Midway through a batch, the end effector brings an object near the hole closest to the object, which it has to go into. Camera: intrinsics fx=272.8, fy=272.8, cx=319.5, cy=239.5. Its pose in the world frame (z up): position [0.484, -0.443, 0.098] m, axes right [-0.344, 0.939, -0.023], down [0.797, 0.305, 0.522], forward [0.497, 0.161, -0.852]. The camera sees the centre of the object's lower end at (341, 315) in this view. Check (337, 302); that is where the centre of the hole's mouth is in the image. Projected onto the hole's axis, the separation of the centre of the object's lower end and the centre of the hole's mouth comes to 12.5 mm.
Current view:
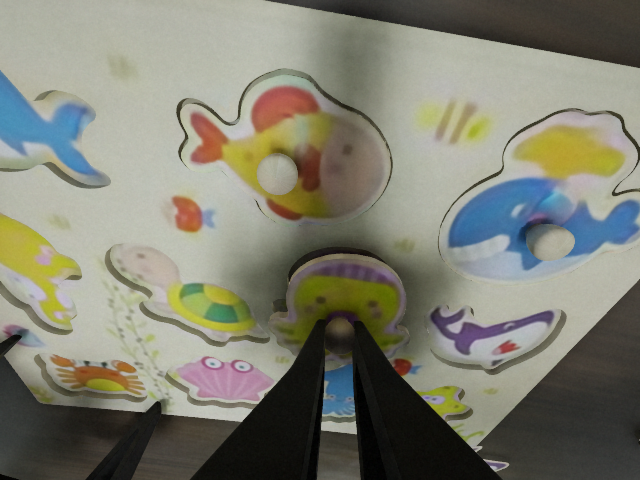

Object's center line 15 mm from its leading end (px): (342, 345)
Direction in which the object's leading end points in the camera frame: [0.04, -0.47, 0.88]
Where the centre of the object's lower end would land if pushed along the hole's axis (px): (340, 295)
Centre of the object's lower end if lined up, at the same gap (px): (338, 324)

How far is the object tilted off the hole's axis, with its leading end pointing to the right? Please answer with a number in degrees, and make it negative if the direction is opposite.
1

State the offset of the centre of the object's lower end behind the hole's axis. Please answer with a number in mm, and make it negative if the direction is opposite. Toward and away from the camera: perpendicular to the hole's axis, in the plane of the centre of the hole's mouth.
-4.9

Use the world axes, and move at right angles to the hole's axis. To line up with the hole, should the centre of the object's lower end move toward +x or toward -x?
+x

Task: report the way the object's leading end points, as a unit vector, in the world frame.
[0.05, 0.04, -1.00]

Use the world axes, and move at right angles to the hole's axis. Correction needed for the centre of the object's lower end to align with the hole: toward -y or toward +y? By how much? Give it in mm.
+y, 0.9 mm

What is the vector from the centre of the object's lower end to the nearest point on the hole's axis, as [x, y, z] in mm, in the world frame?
[4.9, 0.9, 0.0]

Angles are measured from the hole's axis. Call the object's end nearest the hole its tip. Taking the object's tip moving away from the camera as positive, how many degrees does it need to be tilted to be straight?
-3°

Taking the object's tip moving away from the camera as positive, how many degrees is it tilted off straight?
3°
